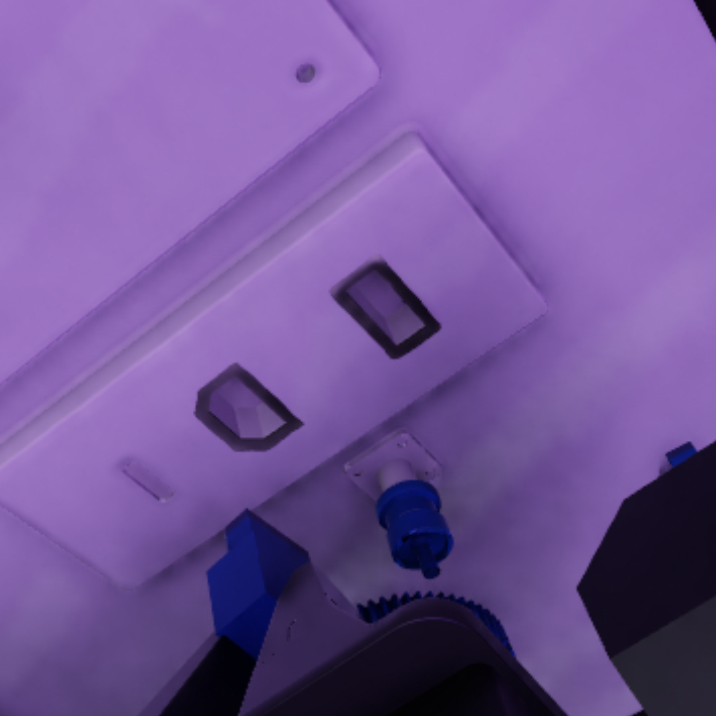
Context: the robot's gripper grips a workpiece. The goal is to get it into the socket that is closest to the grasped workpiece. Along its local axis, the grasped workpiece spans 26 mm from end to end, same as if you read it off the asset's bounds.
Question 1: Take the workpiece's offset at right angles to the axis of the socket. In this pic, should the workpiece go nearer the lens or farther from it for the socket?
Nearer
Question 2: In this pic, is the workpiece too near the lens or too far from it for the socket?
Too far
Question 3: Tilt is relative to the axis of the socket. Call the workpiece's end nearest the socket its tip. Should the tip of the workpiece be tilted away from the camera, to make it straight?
No
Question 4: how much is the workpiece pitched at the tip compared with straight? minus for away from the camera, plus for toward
-6.5°
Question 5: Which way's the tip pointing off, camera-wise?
Away from the camera.
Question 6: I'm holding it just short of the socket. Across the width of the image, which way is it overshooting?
To the left.
